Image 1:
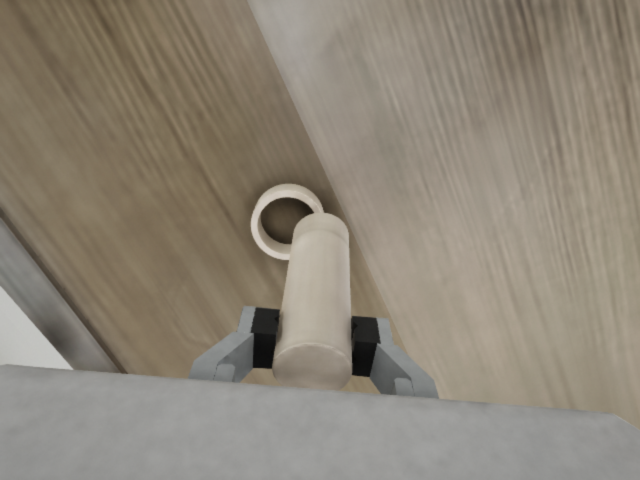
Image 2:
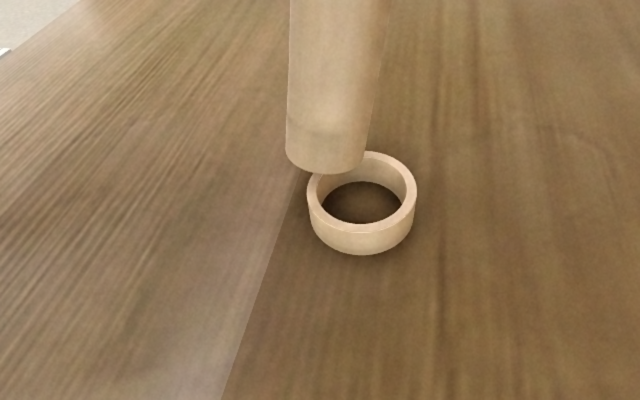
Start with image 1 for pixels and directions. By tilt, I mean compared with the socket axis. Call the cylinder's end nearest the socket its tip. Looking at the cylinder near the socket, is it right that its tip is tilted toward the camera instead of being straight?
Yes

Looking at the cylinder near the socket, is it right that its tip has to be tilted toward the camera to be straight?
No

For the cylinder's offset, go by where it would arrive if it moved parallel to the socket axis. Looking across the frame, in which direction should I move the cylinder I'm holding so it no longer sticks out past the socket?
To the left.

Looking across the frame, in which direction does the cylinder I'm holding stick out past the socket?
To the right.

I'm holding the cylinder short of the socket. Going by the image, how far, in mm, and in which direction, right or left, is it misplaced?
18.3 mm, right

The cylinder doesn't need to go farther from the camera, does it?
No, it doesn't.
